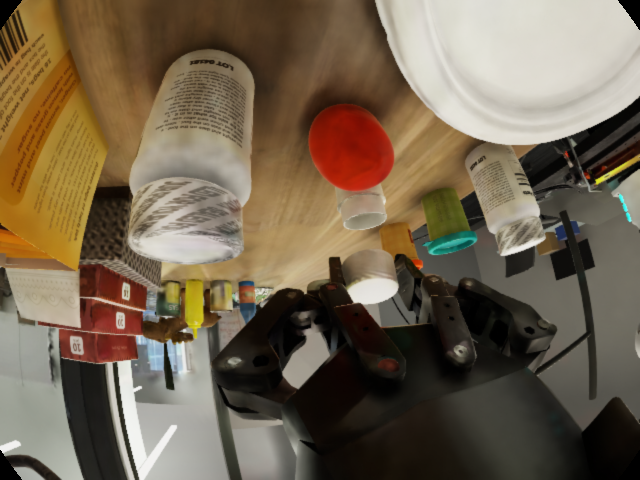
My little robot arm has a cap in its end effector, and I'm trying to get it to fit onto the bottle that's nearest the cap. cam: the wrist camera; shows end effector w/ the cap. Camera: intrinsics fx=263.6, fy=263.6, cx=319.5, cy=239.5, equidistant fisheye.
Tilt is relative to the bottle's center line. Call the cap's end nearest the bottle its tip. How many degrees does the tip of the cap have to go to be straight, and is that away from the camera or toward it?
21.4°, toward the camera

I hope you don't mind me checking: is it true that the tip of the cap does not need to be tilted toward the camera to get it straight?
No

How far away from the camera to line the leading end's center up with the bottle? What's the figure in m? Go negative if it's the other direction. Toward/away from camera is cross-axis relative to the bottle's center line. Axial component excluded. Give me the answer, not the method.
-0.0001
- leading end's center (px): (367,265)
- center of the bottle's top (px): (365,221)
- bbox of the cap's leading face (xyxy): [341, 248, 393, 279]
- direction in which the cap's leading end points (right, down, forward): [-0.03, -0.76, 0.64]
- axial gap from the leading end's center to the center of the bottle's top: 0.0288 m
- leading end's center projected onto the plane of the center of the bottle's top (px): (360,222)
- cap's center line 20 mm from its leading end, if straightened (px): (372,296)
